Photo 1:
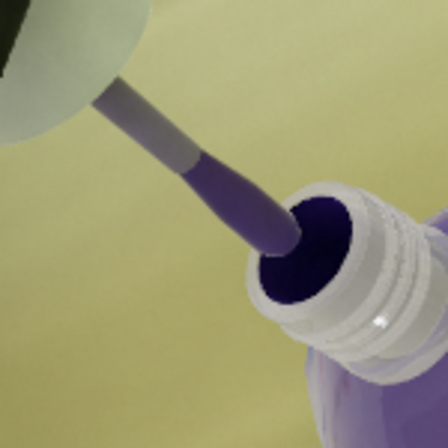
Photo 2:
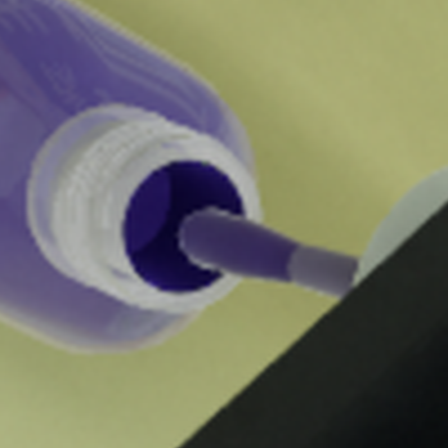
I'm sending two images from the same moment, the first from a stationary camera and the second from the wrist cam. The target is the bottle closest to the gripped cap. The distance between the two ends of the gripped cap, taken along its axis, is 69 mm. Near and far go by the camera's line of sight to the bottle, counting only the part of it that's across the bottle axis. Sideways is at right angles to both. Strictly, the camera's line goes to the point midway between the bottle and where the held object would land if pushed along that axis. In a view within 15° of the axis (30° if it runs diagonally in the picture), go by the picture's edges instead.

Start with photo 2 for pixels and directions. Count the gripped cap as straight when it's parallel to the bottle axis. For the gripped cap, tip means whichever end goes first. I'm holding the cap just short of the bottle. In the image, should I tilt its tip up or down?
Up
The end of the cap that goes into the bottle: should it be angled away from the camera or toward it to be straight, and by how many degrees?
Away from the camera, 7°
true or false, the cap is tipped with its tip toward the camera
true
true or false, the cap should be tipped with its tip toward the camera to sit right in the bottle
false
